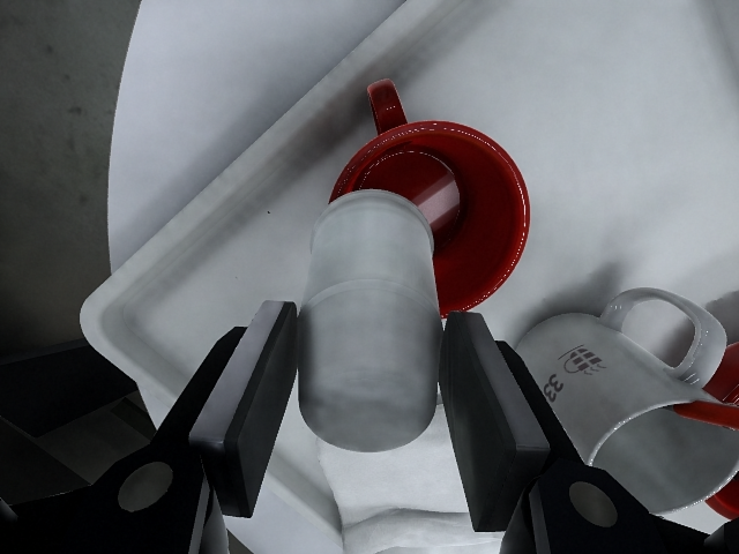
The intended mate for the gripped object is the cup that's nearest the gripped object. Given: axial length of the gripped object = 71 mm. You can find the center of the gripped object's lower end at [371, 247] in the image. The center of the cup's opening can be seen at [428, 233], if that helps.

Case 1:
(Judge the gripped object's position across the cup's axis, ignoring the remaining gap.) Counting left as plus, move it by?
-25.3 mm
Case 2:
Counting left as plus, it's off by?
25.3 mm
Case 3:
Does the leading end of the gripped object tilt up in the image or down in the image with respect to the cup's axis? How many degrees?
up, 14.3°
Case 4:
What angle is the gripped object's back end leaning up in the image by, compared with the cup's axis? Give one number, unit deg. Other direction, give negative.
-14.3
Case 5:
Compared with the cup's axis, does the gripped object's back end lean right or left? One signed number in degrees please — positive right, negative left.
-0.7
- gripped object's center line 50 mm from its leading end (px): [369, 345]
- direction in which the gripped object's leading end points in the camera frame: [0.02, -0.56, 0.83]
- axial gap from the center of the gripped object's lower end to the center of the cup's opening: 26.4 mm
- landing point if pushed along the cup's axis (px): [371, 233]
